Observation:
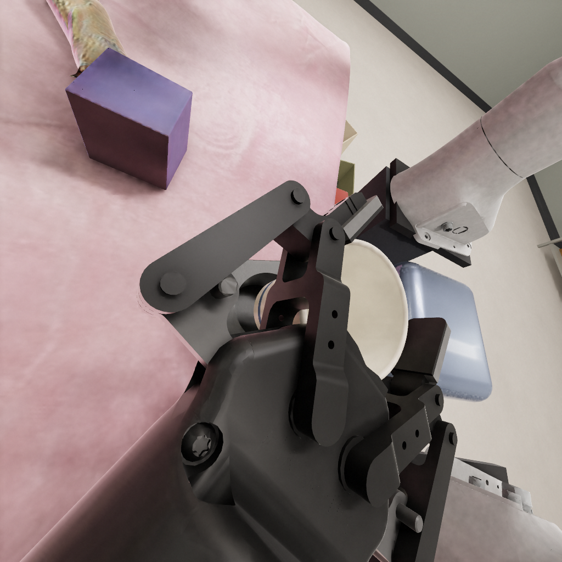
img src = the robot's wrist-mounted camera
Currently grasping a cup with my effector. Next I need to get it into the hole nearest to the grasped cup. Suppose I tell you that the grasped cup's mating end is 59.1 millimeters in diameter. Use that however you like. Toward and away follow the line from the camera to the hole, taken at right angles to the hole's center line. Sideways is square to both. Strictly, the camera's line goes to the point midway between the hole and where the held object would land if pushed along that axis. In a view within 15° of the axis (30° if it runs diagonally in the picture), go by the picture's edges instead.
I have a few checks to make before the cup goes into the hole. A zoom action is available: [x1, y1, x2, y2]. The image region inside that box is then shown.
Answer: [190, 170, 400, 380]
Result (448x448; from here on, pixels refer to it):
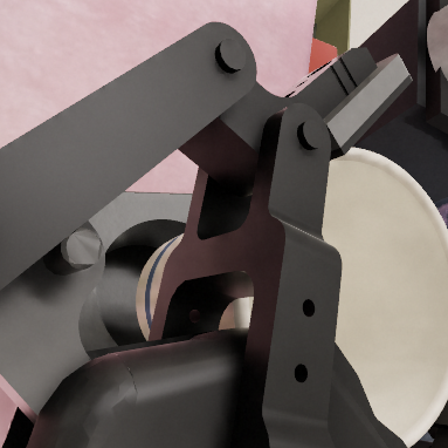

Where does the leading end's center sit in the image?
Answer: (198, 300)

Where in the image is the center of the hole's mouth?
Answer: (172, 291)

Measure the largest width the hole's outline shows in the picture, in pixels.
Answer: 154

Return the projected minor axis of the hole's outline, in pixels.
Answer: 139

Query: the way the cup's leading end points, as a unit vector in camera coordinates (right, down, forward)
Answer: [-0.47, 0.12, 0.87]

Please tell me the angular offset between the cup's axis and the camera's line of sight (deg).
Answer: 28.7

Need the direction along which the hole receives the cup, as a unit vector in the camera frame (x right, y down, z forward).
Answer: [-0.41, 0.31, 0.86]

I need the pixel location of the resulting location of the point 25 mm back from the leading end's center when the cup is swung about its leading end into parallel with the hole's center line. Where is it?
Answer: (228, 286)

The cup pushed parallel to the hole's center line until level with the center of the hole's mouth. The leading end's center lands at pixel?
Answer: (186, 306)

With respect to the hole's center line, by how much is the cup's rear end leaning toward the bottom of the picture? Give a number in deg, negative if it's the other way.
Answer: 11.5

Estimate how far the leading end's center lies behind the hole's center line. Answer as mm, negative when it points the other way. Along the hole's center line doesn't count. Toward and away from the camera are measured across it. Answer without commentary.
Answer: 2

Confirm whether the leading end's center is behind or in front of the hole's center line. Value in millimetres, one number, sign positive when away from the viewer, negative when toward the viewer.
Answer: 2
